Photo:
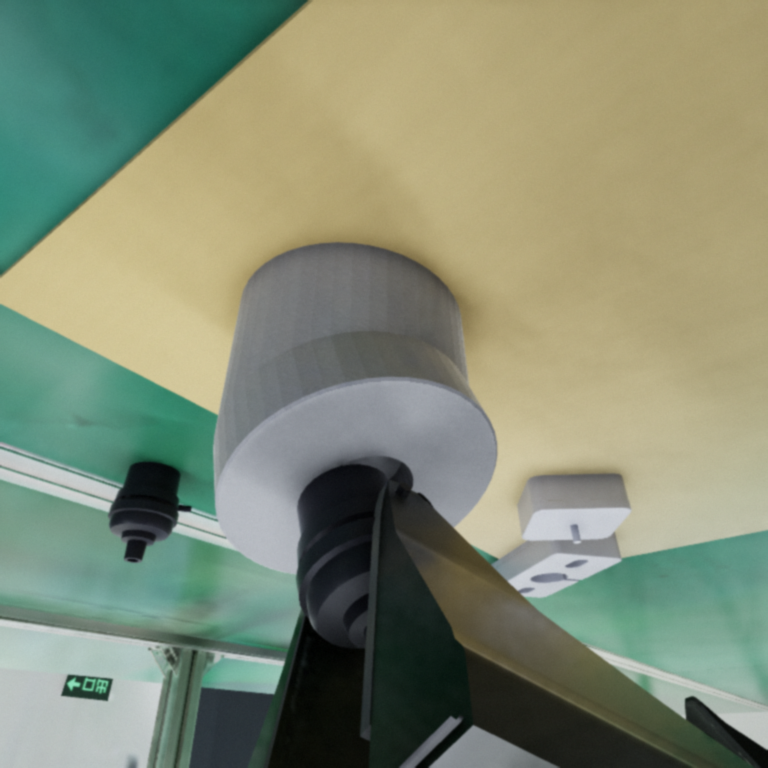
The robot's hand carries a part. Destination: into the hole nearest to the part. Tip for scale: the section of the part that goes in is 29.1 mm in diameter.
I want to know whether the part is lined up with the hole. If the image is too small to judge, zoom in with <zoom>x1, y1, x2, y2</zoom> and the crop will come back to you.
<zoom>210, 370, 470, 630</zoom>
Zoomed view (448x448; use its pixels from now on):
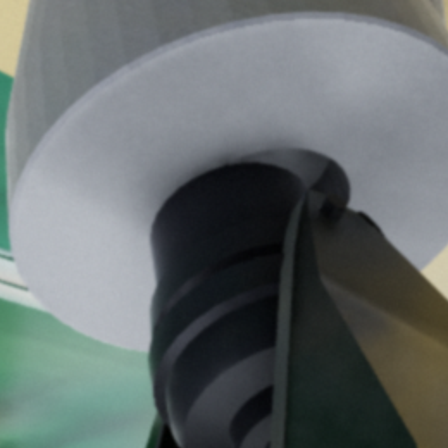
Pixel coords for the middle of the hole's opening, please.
[266, 210]
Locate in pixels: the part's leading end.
[234, 228]
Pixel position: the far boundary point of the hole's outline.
[280, 261]
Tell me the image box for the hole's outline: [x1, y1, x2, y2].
[180, 147, 349, 267]
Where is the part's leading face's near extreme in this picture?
[216, 167]
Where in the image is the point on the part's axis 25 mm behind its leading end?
[271, 348]
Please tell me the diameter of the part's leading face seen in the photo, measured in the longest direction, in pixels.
171 px
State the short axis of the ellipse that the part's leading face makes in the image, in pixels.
120 px
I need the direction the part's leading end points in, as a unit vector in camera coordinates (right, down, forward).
[-0.27, -0.52, 0.81]
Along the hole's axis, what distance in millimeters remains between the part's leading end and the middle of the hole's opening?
3.5 mm
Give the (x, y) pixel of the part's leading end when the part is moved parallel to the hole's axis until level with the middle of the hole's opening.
[230, 212]
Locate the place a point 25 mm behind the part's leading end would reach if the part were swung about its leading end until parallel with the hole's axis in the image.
[269, 359]
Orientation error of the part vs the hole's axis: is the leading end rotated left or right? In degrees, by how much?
left, 1.7°
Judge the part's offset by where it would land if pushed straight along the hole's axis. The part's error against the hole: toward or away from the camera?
Toward
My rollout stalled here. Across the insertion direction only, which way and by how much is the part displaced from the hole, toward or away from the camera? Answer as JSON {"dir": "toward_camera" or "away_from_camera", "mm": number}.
{"dir": "toward_camera", "mm": 2.3}
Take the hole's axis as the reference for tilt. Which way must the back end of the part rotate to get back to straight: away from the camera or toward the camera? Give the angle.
Away from the camera, 6.0°
